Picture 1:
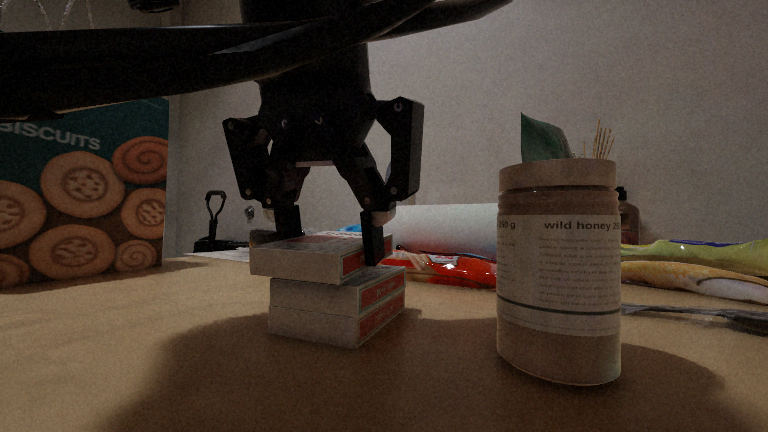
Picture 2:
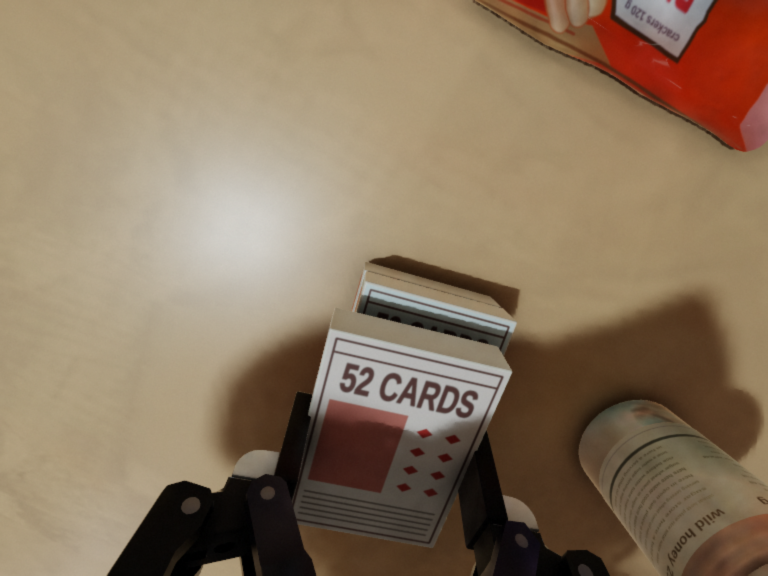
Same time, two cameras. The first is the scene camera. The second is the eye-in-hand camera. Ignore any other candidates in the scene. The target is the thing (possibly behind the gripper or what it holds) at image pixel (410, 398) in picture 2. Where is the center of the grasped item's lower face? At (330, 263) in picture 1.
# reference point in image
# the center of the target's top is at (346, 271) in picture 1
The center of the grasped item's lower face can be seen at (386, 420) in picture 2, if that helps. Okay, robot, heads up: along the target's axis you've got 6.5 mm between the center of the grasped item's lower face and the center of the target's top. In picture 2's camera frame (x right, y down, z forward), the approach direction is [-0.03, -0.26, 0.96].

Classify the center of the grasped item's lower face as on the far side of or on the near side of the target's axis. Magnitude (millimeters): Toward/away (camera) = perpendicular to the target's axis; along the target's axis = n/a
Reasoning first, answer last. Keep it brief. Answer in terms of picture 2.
Picture 2: leading end at (386, 420), target at (410, 398)
Picture 1: leading end at (330, 263), target at (346, 271)
Let g be the gap along the axis, d the offset away from picture 2's camera, and s the offset to the right in picture 2
s ≈ -11.0 mm
In picture 2 it looks 7.2 mm out along the axis: 0.52 g + 0.85 d + 0.05 s = 7.2
In picture 1 it looks 5.8 mm out along the axis: 0.99 g - 0.16 d - 0.02 s = 5.8
Solving: g = 6.5 mm, d = 5.2 mm
Final answer: Far side, 5.2 mm

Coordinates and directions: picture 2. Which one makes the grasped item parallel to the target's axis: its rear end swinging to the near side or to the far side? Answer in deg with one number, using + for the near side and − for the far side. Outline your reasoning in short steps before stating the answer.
If it were straight, the grasped item would be seen about 34° from end-on
It's seen about 39° from end-on
Its rear end leans 39 - 34 = 5° to the far side, so its leading end points to the near side
Final answer: 5

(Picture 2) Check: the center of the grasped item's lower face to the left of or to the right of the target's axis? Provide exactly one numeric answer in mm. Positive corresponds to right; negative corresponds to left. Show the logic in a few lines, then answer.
Leading end at (386, 420), target at (410, 398)
Gap along the axis ≈ 6.5 mm
Pushed straight on, it lands at (386, 411)
Its miss has a component of 25.5 px left
Scale that way ≈ 2.32 px/mm
Offset = 25.5 / 2.32 = 11.0 mm
Final answer: -11.0

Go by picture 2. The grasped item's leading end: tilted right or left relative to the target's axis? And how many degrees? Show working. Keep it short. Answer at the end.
Leading end at (386, 420)
10 mm back along its center line: (387, 437)
If it were straight, that would be at (387, 435)
The difference has a component of 0.5 px left
At about 2.54 px/mm, that's 0.5 / 2.54 = 0.2 mm
Its rear end leans asin(0.2 / 10) = 1° that way, so its leading end points right
Final answer: Right, 1°

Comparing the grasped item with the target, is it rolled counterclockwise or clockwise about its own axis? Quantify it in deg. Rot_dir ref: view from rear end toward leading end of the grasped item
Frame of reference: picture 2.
Counterclockwise, 1°
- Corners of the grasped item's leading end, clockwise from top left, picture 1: (249, 274), (326, 250), (393, 254), (338, 285)
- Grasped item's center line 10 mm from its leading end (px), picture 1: (330, 250)
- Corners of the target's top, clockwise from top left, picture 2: (364, 279), (519, 321), (448, 498), (310, 468)
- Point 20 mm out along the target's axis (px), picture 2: (415, 426)
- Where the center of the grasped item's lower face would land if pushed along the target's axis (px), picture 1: (330, 272)

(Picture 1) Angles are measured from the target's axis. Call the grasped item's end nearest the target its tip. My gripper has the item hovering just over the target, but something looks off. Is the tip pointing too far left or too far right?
Too far right.

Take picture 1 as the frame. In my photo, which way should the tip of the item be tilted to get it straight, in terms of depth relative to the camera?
Toward the camera
